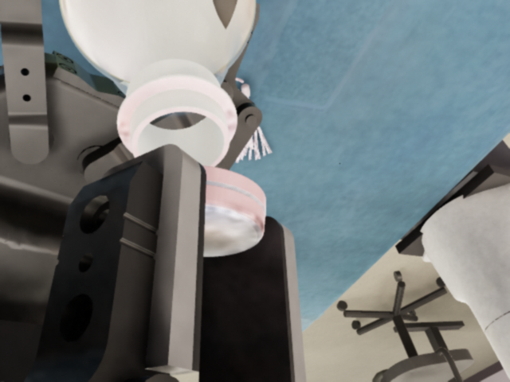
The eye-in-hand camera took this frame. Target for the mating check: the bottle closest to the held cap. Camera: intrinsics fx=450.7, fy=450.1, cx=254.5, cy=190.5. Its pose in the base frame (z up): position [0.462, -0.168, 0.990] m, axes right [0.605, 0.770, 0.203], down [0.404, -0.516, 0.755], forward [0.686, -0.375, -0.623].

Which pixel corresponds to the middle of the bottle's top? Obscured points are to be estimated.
(181, 145)

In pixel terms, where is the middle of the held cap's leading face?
(201, 199)

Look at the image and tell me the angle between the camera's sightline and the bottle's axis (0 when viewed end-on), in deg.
44°

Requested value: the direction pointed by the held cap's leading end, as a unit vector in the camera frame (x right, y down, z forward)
[0.02, -0.87, 0.49]

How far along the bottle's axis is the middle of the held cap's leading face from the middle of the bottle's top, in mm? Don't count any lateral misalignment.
21.3 mm

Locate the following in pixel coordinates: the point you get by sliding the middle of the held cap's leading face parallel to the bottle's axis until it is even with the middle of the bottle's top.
(190, 133)

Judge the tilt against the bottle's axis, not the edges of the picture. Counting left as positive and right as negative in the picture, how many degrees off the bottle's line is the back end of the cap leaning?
12°

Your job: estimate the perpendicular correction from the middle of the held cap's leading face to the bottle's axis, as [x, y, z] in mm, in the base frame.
[1.4, -4.4, 0.0]

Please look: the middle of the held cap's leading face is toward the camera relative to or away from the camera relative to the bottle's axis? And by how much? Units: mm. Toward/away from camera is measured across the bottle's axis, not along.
Toward, 3.8 mm

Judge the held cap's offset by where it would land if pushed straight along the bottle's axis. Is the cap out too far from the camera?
No

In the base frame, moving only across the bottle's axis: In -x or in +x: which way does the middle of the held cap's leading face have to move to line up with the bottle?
+x

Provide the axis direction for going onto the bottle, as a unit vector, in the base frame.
[0.00, 0.00, -1.00]

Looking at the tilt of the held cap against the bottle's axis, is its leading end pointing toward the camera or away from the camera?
Toward

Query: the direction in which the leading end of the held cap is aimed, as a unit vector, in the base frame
[-0.01, 0.28, -0.96]

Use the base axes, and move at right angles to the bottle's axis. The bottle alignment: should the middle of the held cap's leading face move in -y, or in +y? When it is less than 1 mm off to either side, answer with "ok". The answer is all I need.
-y

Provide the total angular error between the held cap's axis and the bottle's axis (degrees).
16°
